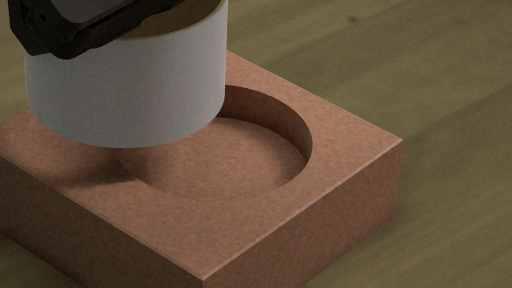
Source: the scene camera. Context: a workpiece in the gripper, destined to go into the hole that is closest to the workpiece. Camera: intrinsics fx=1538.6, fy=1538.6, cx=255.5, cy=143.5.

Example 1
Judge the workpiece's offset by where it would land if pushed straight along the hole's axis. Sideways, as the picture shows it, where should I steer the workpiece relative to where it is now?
Further right

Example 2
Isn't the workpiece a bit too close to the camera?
No
